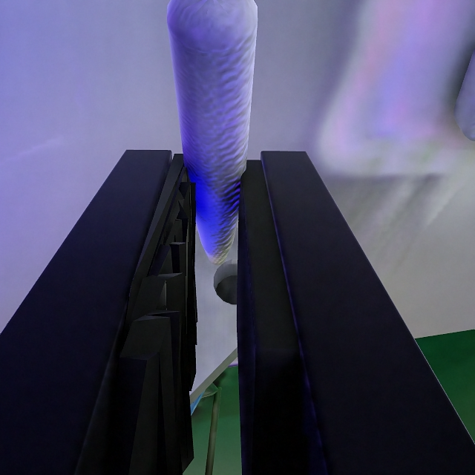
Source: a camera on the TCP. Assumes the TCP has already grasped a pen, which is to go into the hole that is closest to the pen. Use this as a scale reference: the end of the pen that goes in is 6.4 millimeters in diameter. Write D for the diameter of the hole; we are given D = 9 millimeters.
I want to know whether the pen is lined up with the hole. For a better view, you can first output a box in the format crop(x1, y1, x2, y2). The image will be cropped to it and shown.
crop(140, 160, 320, 340)
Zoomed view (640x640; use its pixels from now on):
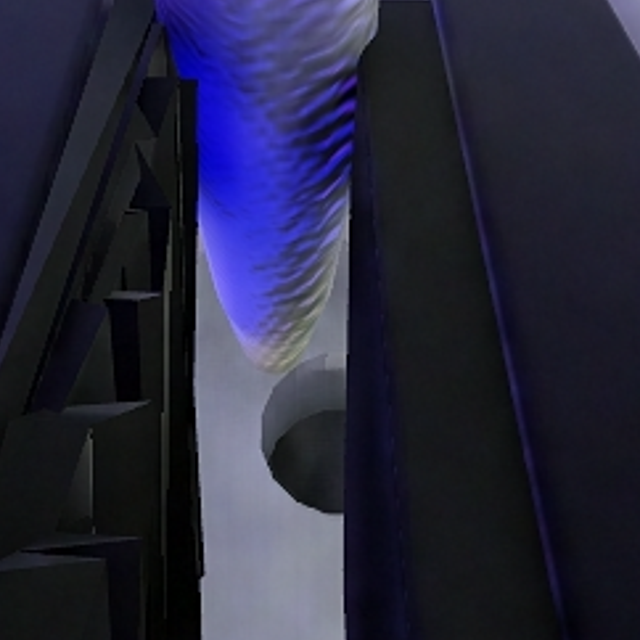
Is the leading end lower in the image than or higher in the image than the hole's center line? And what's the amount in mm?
Higher, 4 mm
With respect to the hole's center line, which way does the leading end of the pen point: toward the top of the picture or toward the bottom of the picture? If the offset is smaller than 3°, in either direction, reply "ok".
Down
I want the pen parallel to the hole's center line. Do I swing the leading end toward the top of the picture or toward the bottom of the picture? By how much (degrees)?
Up, 8°
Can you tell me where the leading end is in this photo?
(275, 349)
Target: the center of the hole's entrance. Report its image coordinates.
(343, 432)
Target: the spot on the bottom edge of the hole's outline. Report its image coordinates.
(343, 516)
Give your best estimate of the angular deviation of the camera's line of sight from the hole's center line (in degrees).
11°
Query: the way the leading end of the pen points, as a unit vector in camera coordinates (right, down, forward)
[-0.03, 0.39, 0.92]
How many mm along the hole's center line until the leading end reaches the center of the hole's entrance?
Can't tell exactly when looking along the axis: roughly 0 to 9 mm. A look from the side would help.
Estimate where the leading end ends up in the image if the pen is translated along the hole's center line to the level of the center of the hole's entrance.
(275, 365)
